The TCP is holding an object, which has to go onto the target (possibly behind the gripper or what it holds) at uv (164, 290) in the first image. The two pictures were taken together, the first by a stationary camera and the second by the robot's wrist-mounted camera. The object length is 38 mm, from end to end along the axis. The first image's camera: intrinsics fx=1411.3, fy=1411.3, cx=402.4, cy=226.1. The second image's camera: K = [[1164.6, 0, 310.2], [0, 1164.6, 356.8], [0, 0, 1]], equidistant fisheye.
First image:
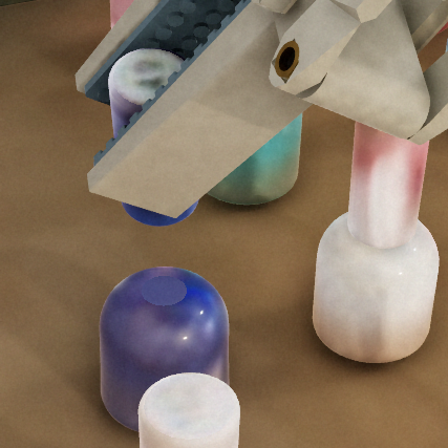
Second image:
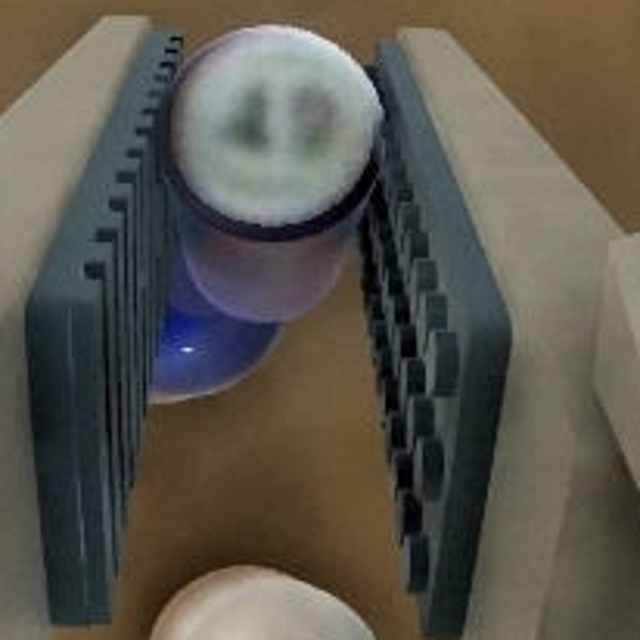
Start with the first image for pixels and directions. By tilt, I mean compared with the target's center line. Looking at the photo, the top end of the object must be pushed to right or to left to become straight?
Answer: right

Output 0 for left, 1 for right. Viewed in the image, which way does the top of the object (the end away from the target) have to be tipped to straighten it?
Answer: 1

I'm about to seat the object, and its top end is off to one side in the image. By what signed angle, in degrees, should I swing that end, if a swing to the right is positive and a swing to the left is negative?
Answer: 1.8°

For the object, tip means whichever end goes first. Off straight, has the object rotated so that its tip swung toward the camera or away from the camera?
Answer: Away from the camera

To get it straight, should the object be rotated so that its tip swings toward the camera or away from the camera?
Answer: Toward the camera

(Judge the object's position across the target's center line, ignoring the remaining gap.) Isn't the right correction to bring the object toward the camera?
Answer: Yes
